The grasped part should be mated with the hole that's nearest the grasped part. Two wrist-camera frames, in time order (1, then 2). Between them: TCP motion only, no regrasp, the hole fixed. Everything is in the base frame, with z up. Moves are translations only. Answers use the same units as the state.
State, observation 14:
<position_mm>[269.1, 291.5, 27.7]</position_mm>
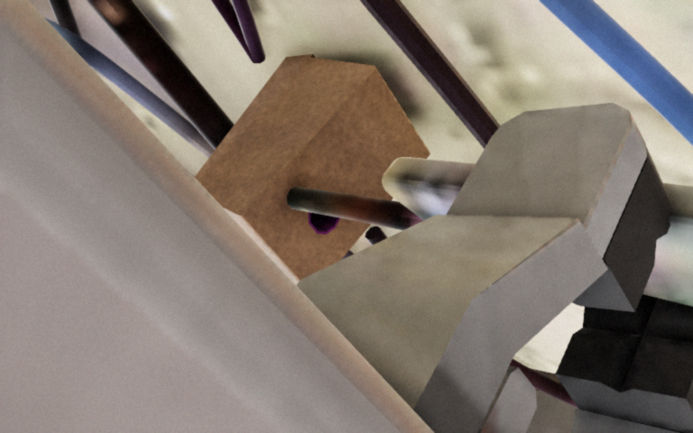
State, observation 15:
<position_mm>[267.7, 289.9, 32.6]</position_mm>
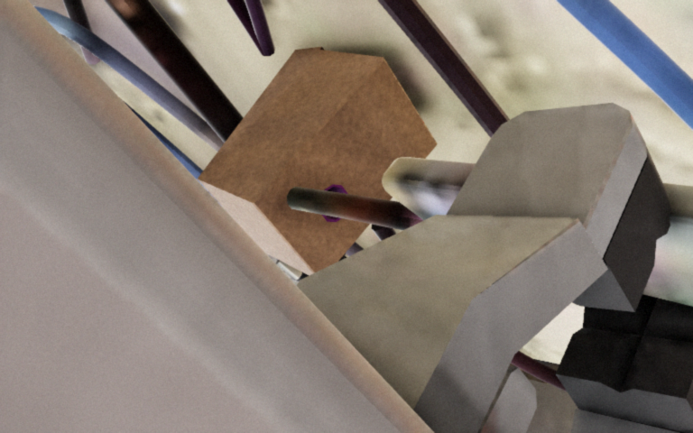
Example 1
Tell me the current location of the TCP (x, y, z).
[267.7, 289.9, 32.6]
